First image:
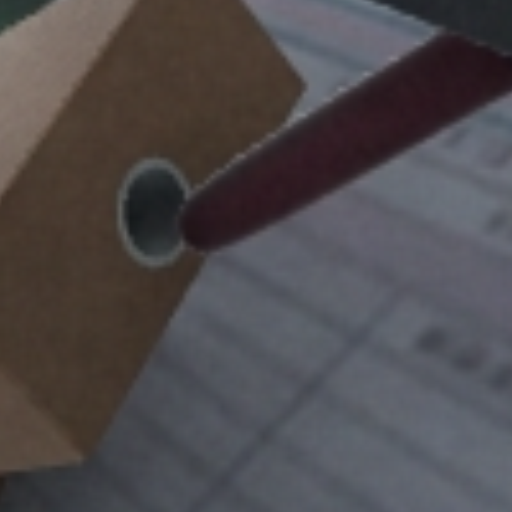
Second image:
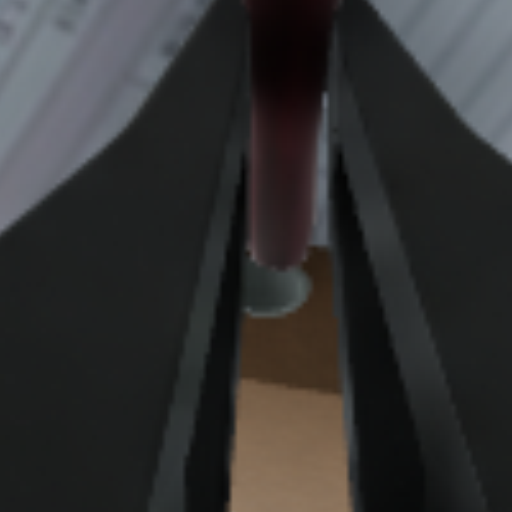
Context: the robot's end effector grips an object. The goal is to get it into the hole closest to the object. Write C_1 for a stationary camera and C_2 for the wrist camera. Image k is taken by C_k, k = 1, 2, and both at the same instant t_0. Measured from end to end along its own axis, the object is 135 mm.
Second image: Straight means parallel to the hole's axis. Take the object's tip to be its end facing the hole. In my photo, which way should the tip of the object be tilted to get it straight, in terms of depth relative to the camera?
Toward the camera
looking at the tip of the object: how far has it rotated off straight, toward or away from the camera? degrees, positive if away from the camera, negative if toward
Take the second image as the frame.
+12°
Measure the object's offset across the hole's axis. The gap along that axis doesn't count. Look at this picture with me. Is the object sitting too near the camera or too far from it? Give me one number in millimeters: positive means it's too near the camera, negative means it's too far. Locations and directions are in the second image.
-2.2 mm
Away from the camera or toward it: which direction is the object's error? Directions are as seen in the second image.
Away from the camera.
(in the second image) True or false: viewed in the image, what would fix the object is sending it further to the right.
False
